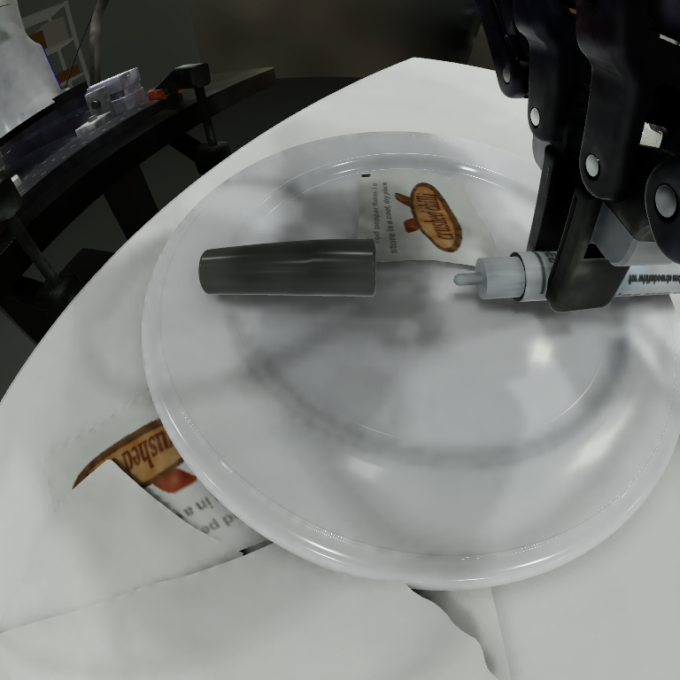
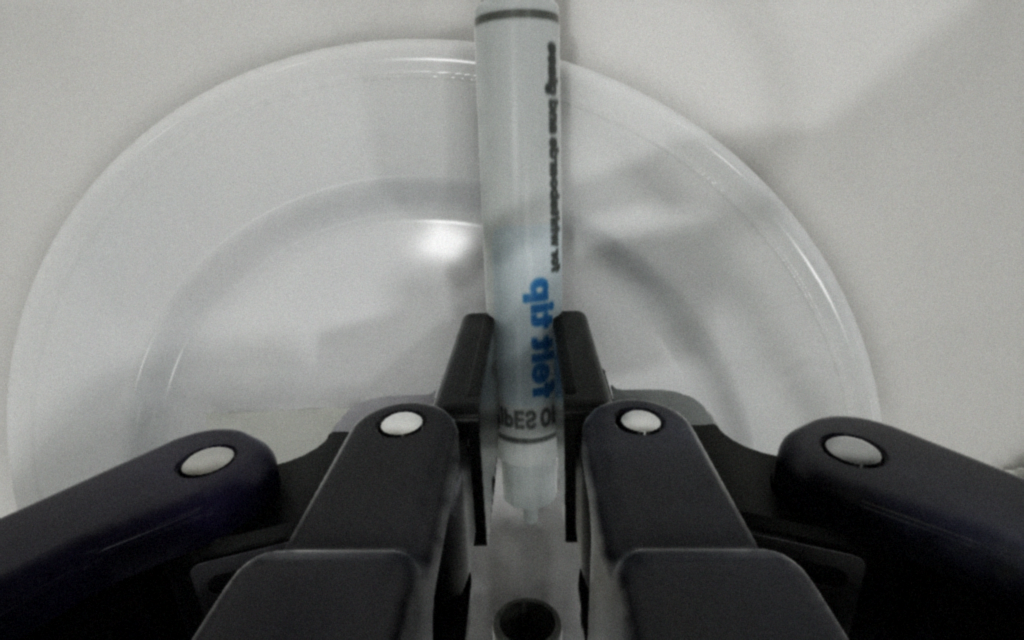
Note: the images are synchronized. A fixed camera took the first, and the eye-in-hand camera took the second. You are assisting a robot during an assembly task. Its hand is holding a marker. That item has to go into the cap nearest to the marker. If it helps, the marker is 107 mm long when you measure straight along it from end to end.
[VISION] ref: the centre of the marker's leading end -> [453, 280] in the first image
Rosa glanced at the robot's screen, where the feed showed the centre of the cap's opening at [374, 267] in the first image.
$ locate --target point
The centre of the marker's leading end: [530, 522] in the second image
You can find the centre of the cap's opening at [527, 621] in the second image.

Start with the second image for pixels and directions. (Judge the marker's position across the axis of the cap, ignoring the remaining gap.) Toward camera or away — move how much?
3.4 mm toward the camera.

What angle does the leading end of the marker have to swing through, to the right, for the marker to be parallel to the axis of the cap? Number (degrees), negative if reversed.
-1

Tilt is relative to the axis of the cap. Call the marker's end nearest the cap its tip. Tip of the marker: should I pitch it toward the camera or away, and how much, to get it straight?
Toward, 7°

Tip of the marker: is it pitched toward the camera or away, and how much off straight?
Away, 7°
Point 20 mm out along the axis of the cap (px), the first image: [450, 269]
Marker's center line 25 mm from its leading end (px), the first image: [535, 276]
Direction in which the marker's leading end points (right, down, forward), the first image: [-0.99, 0.08, 0.14]
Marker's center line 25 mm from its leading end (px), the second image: [527, 418]
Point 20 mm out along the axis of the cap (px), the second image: [527, 539]
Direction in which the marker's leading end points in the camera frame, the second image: [0.03, 0.95, 0.31]
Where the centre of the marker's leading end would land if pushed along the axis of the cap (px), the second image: [530, 610]
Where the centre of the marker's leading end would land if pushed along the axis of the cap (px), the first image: [374, 278]

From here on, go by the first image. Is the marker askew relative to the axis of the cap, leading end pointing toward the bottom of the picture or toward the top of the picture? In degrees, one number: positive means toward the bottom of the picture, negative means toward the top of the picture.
6

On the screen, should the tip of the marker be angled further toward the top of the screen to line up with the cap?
Yes
